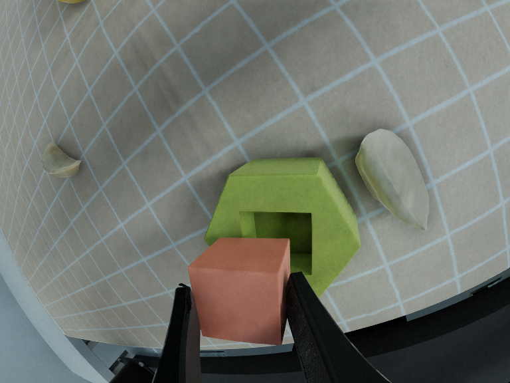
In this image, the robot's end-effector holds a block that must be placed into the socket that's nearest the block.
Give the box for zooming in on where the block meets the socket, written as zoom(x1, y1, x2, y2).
zoom(180, 160, 370, 350)
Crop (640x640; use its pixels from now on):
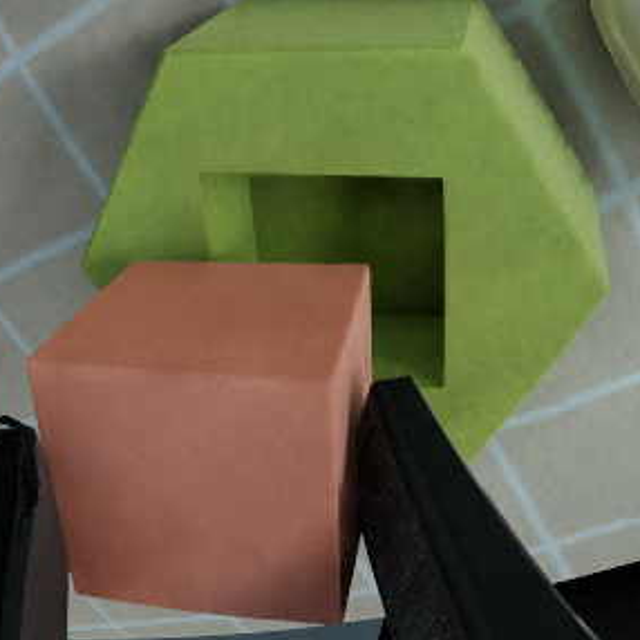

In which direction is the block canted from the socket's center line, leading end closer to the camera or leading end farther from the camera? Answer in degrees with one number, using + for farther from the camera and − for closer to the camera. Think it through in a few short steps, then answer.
Leading end at [256, 370]
30 mm back along its center line: [197, 483]
If it were straight, that would be at [183, 509]
The difference has a component of 26.8 px closer to the camera
At about 5.26 px/mm, that's 26.8 / 5.26 = 5.1 mm
Its rear end leans asin(5.1 / 30) = 10° that way, so its leading end points farther from the camera
Answer: 10

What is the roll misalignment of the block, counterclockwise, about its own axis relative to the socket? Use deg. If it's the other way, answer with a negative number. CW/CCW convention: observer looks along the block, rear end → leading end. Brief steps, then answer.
Across its leading end, its midline runs from [146, 364] to [373, 374]
Matched to the socket, that would run from [146, 363] to [373, 375]
So it's rolled about 1° counterclockwise
Answer: 1

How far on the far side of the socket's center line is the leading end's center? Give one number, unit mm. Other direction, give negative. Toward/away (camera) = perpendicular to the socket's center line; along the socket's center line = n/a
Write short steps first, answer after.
Leading end at [256, 370], socket at [325, 285]
Gap along the axis ≈ 8.9 mm
Pushed straight in, it lands at [272, 338]
Its miss has a component of 70.5 px farther from the camera
Scale that way ≈ 5.32 px/mm
Offset = 70.5 / 5.32 = 13.3 mm
Answer: 13.3
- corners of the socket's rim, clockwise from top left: [198, 171], [443, 175], [444, 389], [226, 372]
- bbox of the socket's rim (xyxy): [198, 171, 444, 389]
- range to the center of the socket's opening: 12.6 cm
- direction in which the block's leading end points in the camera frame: [0.23, -0.16, 0.96]
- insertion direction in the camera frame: [0.29, -0.31, 0.90]
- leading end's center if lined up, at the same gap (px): [311, 316]
